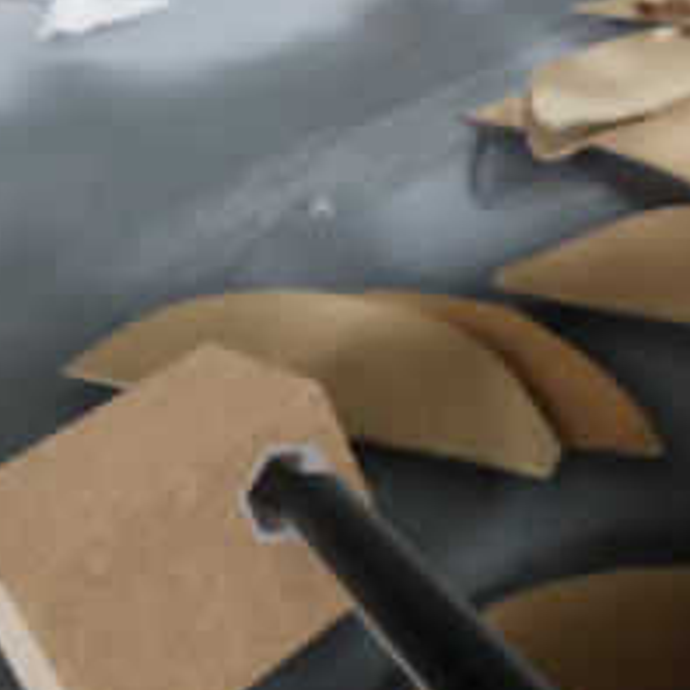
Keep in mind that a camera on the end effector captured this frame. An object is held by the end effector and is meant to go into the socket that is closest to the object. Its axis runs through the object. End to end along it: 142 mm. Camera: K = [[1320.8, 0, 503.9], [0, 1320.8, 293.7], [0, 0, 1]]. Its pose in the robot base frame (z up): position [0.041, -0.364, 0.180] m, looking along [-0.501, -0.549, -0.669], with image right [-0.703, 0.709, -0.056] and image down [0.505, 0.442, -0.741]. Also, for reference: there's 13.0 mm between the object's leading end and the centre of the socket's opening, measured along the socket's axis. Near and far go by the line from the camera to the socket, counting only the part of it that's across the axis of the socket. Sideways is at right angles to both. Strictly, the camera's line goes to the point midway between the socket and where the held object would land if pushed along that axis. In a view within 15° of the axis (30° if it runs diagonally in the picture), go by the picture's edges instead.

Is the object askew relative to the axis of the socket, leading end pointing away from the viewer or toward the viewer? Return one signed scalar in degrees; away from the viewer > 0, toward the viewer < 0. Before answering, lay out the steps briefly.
Leading end at x=312, y=501
30 mm back along its center line: x=407, y=606
If it were straight, that would be at x=456, y=577
The difference has a component of 26.3 px toward the viewer
At about 7.43 px/mm, that's 26.3 / 7.43 = 3.5 mm
Its rear end leans asin(3.5 / 30) = 7° that way, so its leading end points away from the viewer
=> 7
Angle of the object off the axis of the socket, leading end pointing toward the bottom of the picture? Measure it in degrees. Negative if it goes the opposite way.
-9
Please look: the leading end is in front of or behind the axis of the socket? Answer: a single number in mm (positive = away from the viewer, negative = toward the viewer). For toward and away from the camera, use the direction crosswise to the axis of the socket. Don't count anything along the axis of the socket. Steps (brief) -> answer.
Leading end at x=312, y=501, socket at x=288, y=492
Gap along the axis ≈ 13.0 mm
Pushed straight in, it lands at x=261, y=474
Its miss has a component of 31.4 px toward the viewer
Scale that way ≈ 6.52 px/mm
Offset = 31.4 / 6.52 = 4.8 mm
=> -4.8
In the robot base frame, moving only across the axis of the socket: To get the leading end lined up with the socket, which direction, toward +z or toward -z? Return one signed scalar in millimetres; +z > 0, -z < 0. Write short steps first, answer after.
Move toward the bottom of the picture ≈ 0.4 mm, along [0.86, 0.17, -0.48]
Move away from the viewer ≈ 4.8 mm, along [-0.51, 0.34, -0.79]
z: 0.4 × -0.48 + 4.8 × -0.79 = -4.0 mm
=> -4.0
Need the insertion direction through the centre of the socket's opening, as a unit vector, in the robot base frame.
[-0.03, -0.92, -0.38]
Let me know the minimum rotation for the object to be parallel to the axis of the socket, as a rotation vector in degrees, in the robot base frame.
[-1, -4, 11]
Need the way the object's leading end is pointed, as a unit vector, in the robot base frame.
[-0.23, -0.89, -0.39]
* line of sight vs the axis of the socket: 33°
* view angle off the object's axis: 29°
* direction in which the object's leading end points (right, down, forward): [-0.45, -0.22, 0.87]
